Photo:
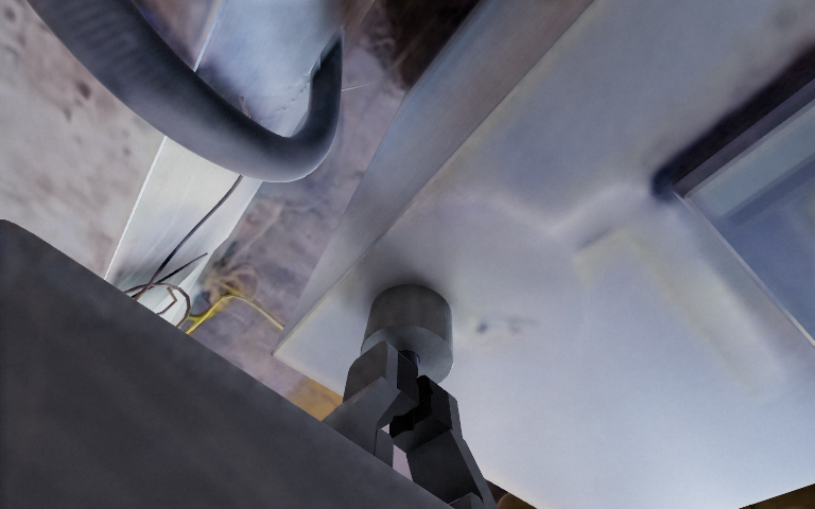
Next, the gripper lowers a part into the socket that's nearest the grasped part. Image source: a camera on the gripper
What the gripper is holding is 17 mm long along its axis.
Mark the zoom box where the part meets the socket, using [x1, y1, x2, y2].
[360, 310, 470, 420]
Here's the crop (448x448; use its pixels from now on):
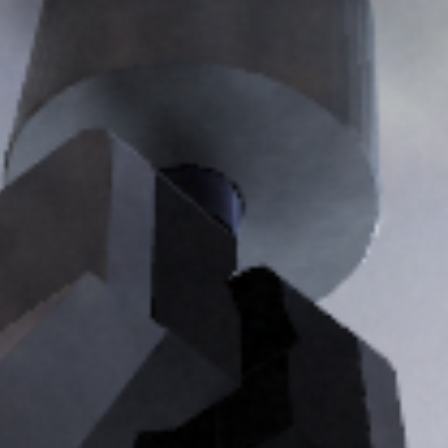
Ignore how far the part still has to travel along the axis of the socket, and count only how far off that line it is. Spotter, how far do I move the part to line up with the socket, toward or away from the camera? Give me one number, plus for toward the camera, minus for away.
-2 mm
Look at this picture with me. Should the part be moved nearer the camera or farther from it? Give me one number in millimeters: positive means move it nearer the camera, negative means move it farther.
-2 mm
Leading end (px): (193, 201)
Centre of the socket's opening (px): (190, 204)
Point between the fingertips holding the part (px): (179, 268)
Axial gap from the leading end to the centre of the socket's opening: 0.001 m
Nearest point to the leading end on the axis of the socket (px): (189, 214)
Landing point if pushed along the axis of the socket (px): (194, 190)
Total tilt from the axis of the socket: 2°
